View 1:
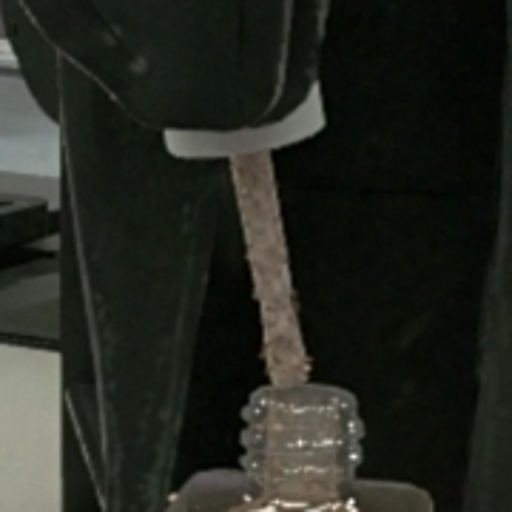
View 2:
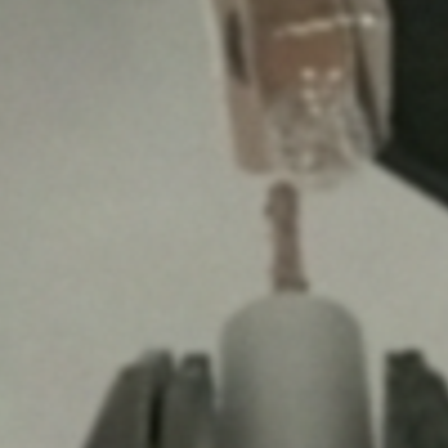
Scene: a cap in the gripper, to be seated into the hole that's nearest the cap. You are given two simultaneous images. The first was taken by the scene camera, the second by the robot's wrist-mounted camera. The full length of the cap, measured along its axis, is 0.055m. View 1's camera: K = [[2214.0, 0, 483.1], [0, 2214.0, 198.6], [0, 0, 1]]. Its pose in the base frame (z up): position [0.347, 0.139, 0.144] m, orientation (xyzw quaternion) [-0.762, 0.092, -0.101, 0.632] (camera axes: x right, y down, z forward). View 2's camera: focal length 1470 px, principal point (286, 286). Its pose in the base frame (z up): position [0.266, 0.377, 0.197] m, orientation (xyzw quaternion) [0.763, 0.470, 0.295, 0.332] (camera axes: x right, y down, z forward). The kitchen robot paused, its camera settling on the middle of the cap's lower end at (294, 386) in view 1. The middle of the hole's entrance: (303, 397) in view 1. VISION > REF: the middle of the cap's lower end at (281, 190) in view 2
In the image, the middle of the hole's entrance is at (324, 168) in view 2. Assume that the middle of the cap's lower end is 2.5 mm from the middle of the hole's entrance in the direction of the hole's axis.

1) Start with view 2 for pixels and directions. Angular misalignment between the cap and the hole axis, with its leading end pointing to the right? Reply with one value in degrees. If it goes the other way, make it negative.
4
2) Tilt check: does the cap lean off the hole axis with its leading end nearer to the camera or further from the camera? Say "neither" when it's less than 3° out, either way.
Further
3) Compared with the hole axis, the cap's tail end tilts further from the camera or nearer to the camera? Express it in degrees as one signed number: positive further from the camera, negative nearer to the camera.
-10
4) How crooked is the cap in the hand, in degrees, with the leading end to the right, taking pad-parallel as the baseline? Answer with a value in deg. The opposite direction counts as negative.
-1
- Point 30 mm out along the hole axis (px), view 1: (310, 95)
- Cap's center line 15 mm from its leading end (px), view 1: (267, 238)
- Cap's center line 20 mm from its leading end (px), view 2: (288, 313)
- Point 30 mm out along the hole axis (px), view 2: (370, 386)
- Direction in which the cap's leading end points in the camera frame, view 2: [-0.04, -0.68, 0.74]
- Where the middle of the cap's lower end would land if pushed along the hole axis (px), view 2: (278, 174)
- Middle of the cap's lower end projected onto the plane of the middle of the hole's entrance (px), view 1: (293, 411)
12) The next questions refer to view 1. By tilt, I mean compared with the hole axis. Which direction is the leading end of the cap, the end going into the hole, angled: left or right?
right
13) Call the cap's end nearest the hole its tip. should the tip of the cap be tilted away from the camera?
no
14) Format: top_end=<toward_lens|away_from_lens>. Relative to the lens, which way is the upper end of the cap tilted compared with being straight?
top_end=toward_lens
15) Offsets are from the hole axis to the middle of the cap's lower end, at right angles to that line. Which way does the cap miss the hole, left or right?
left
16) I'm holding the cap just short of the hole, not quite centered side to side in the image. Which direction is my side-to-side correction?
Rightward.
